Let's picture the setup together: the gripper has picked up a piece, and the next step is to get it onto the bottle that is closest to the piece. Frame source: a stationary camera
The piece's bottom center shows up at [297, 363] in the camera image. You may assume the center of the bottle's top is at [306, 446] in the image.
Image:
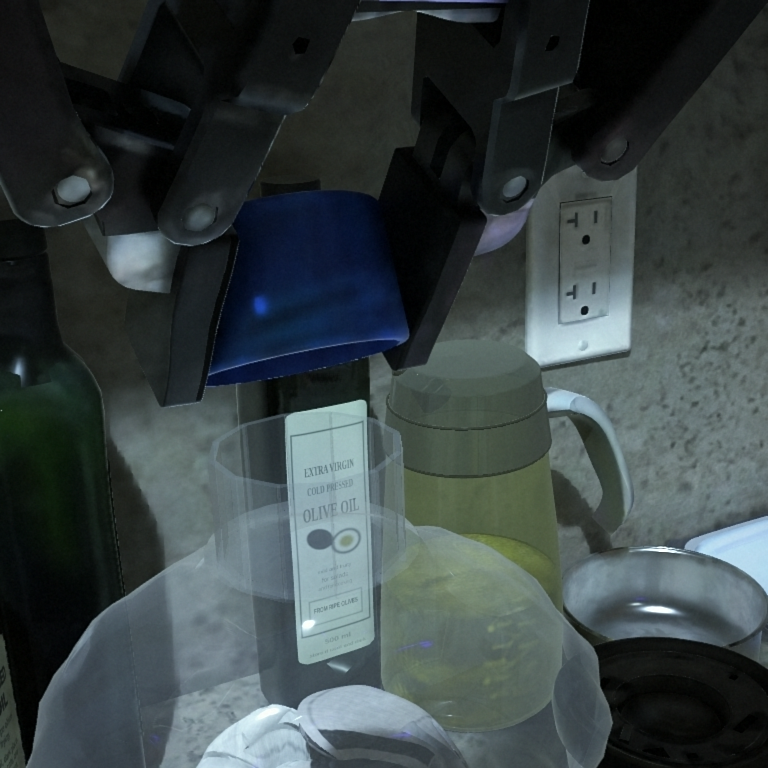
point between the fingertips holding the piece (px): [277, 352]
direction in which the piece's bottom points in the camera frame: [0.21, 0.98, -0.06]
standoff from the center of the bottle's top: 16.1 mm
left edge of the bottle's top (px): [206, 453]
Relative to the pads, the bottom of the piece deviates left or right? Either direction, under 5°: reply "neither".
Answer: neither
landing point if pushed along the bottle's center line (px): [302, 446]
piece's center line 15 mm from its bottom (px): [280, 283]
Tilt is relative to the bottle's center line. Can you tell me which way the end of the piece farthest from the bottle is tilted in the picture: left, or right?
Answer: Left
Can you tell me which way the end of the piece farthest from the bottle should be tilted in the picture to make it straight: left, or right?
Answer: Right
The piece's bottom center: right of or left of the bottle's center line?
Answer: left
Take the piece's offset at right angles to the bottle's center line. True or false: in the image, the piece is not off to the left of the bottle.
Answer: False
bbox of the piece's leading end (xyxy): [181, 336, 410, 389]
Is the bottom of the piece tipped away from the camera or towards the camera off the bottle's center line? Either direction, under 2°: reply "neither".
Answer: towards
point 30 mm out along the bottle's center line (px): [296, 289]
